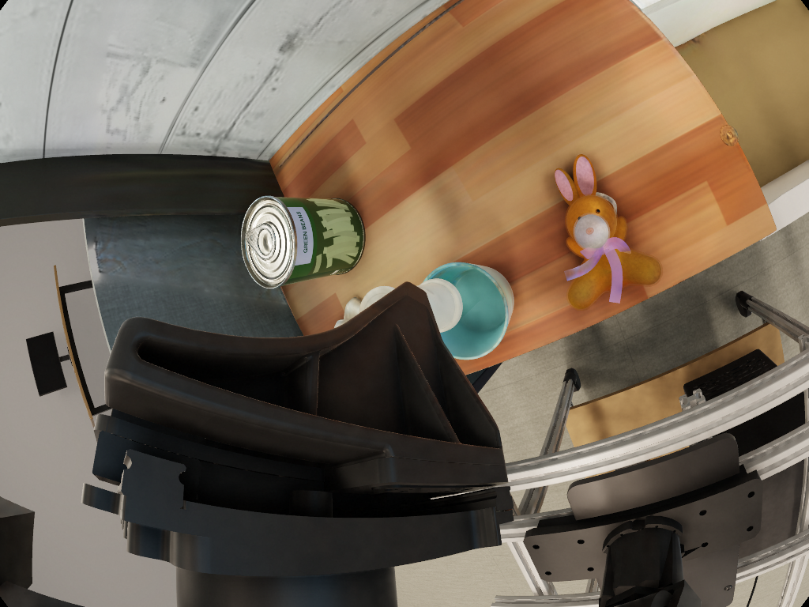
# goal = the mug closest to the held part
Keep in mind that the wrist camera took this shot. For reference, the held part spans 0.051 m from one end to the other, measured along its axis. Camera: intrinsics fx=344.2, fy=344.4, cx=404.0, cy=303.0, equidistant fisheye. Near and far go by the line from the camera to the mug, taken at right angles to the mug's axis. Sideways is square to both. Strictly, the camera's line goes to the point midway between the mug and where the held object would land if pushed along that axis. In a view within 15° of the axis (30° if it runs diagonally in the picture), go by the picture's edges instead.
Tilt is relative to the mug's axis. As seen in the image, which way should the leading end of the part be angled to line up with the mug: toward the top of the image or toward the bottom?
top
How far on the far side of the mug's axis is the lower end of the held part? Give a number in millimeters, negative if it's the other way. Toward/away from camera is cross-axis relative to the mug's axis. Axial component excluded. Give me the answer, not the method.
2.1
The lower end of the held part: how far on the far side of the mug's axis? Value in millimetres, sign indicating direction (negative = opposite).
2.1
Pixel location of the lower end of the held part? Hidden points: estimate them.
(438, 305)
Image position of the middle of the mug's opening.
(459, 312)
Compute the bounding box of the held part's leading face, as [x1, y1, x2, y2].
[416, 278, 463, 331]
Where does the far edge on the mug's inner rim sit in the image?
(423, 330)
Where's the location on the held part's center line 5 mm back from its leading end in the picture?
(434, 306)
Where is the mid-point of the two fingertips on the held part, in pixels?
(387, 305)
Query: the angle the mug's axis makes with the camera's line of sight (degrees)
26.3°
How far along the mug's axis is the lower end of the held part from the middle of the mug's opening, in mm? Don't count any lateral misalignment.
14.1 mm
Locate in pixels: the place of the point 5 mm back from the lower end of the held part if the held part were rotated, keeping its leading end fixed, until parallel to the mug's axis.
(434, 306)
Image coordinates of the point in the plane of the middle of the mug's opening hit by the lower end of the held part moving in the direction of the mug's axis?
(449, 300)
